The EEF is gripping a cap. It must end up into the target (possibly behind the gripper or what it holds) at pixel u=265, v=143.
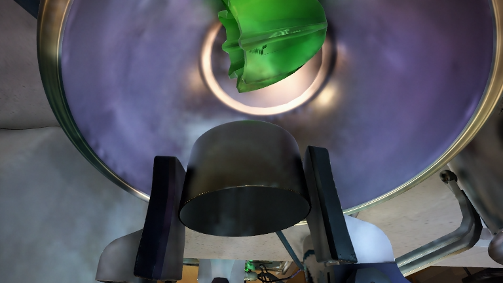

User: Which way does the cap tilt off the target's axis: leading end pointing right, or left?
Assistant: left
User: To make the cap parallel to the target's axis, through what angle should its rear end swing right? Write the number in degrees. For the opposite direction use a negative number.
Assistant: -5
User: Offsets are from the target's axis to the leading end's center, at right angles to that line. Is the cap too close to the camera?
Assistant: Yes.
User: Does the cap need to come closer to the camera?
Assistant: No.
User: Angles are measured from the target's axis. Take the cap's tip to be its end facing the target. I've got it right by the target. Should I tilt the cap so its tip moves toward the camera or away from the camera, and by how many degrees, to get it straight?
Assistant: Tip away from the camera, 5°
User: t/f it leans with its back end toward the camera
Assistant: false
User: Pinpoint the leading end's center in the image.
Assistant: (244, 153)
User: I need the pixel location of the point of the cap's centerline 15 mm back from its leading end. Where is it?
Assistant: (246, 187)
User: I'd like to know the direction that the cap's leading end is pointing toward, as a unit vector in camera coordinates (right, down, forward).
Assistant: [-0.06, -0.78, 0.62]
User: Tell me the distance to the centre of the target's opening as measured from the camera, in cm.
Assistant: 12.3 cm
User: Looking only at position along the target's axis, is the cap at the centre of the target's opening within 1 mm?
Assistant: no
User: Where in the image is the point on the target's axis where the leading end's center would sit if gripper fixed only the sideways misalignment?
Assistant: (266, 179)
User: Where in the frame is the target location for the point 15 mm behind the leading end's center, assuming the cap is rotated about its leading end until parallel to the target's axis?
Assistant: (243, 185)
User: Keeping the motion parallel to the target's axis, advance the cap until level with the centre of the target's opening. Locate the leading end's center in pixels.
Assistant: (246, 117)
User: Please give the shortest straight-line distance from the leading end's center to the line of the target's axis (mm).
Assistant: 19.8
